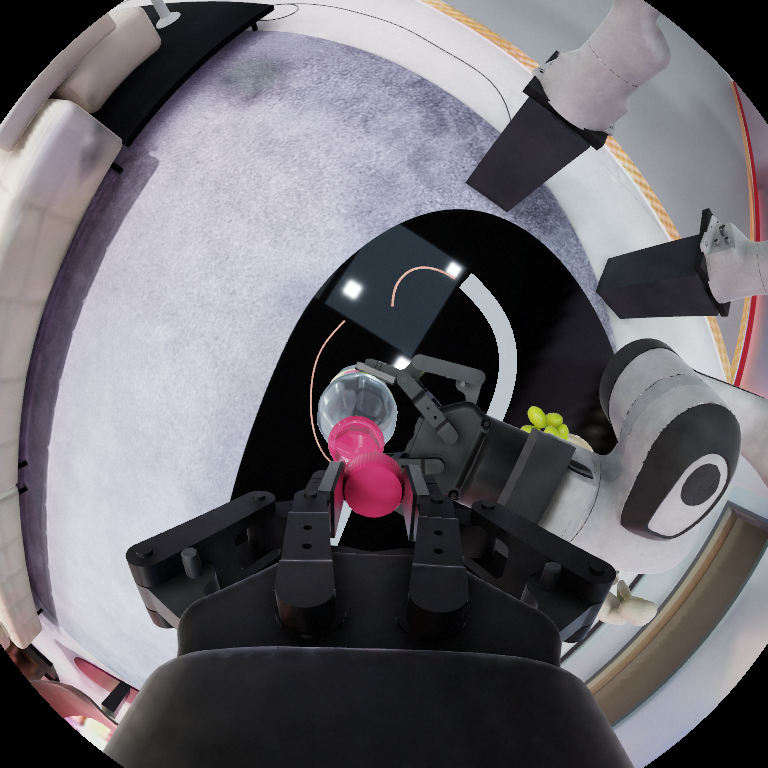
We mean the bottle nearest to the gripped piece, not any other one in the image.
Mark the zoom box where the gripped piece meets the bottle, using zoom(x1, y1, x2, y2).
zoom(290, 390, 450, 550)
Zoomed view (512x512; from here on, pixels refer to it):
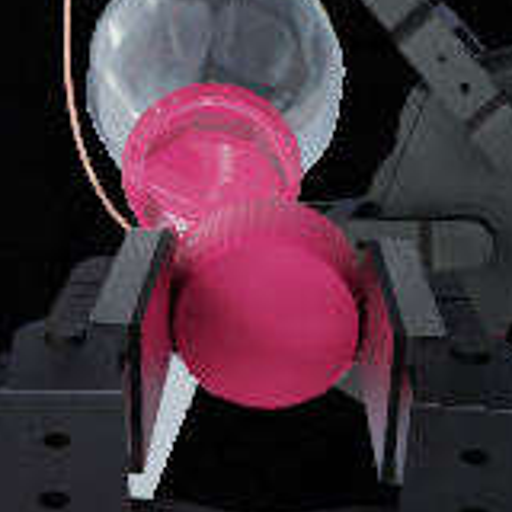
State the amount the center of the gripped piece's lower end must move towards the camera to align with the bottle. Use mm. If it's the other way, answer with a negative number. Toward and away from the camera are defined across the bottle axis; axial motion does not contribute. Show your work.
Leading end at (268, 286), bottle at (211, 203)
Gap along the axis ≈ 3.9 mm
Pushed straight on, it lands at (267, 276)
Its miss has a component of 76.7 px farther from the camera
Scale that way ≈ 5.67 px/mm
Offset = 76.7 / 5.67 = 13.5 mm
Final answer: 13.5
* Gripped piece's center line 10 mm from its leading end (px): (267, 312)
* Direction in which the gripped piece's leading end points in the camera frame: [-0.01, -0.11, 0.99]
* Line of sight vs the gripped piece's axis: 23°
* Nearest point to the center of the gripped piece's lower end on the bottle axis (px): (211, 211)
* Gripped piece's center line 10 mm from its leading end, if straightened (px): (271, 313)
